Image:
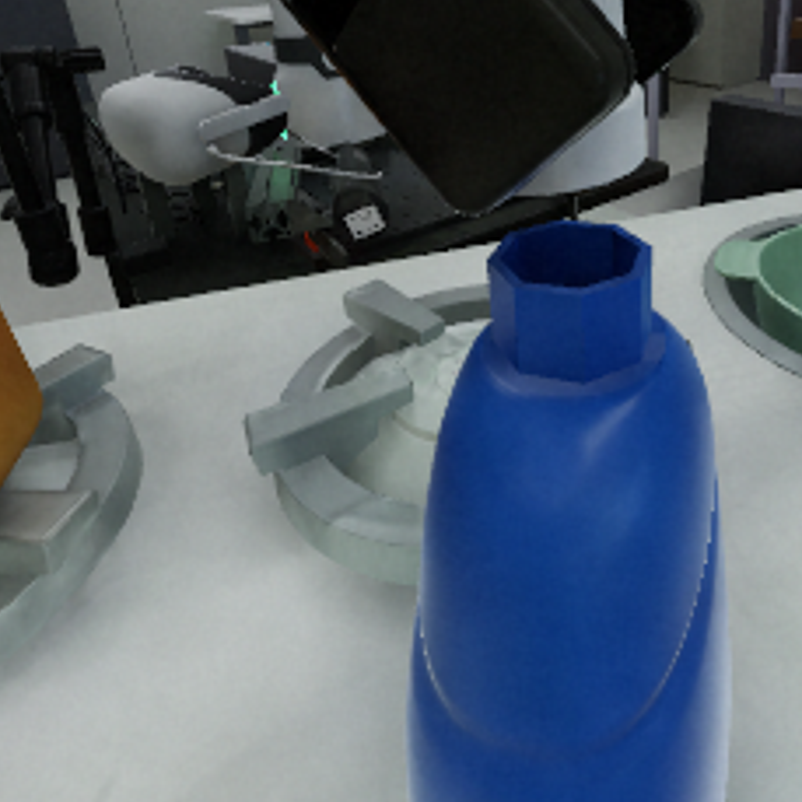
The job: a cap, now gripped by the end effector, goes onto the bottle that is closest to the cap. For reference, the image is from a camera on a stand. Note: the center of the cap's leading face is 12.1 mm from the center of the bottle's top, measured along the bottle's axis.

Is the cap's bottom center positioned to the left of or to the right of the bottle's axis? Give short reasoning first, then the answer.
Bottom at [535, 155], bottle at [570, 253]
Gap along the axis ≈ 12.1 mm
Pushed straight on, it lands at [539, 249]
Its miss has a component of 30.6 px to the left
Scale that way ≈ 8.27 px/mm
Offset = 30.6 / 8.27 = 3.7 mm
Answer: left

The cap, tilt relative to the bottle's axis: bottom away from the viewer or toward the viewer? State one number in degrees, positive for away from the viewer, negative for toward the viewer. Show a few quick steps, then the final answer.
If it were straight, the cap would be seen about 72° from end-on
It's seen about 71° from end-on
Its top leans 72 - 71 = 1° toward the viewer, so its bottom points away from the viewer
Answer: +1

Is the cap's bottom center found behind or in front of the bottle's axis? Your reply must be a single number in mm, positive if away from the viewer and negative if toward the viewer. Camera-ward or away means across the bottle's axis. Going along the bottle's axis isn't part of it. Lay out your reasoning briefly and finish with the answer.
Bottom at [535, 155], bottle at [570, 253]
Gap along the axis ≈ 12.1 mm
Pushed straight on, it lands at [539, 249]
Its miss has a component of 4.6 px away from the viewer
Scale that way ≈ 3.71 px/mm
Offset = 4.6 / 3.71 = 1.2 mm
Answer: +1.2
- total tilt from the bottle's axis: 1°
